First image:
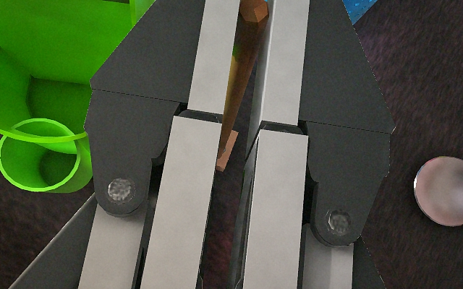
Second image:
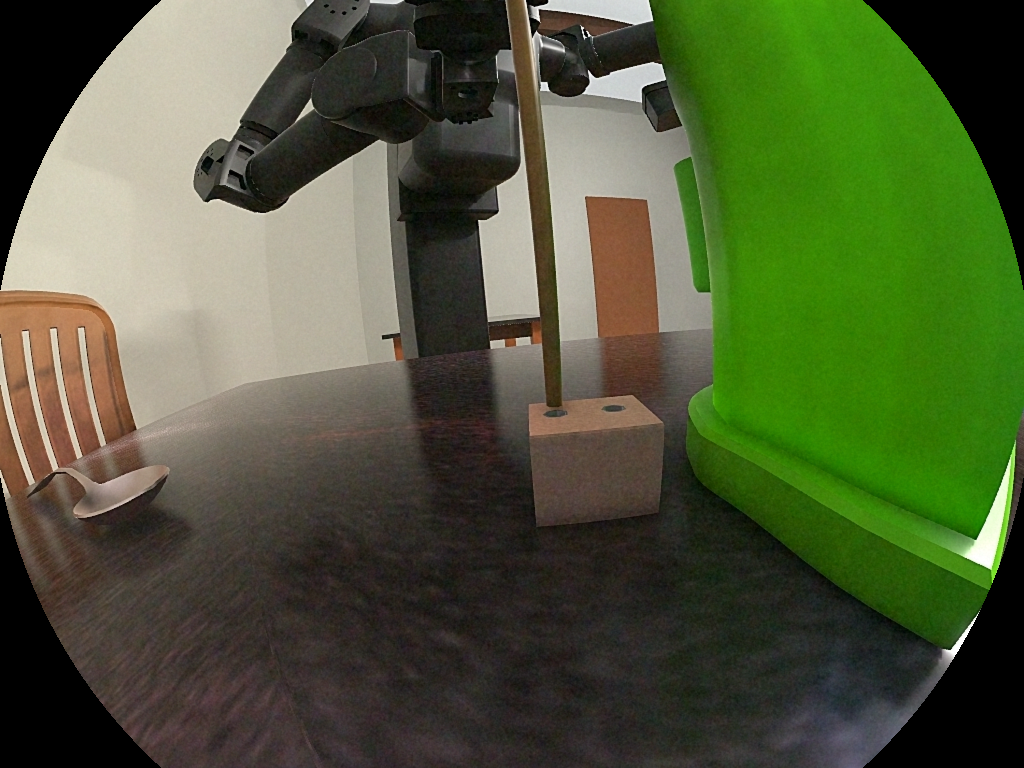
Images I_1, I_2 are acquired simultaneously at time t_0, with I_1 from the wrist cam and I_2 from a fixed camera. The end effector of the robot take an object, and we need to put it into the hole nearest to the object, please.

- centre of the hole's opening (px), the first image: [221, 148]
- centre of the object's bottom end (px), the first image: [218, 155]
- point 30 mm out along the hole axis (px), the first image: [223, 142]
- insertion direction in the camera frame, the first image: [-0.07, 0.14, 0.99]
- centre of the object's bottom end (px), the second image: [554, 405]
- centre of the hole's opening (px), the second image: [555, 413]
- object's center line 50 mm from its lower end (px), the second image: [541, 220]
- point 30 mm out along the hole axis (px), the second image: [546, 297]
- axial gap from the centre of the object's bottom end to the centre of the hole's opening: 1 mm
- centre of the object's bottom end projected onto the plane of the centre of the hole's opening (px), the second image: [554, 408]
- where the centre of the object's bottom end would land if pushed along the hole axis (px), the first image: [218, 155]
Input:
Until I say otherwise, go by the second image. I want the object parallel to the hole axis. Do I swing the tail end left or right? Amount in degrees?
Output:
left, 1°
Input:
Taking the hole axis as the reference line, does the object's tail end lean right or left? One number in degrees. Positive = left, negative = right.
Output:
-1
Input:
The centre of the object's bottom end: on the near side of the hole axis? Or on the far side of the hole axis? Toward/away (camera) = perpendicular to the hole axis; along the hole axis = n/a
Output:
far side
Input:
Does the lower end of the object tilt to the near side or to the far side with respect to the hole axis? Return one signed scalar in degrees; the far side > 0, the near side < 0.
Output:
0
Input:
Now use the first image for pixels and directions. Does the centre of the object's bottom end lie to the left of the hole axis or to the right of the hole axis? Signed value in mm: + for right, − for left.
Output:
-2
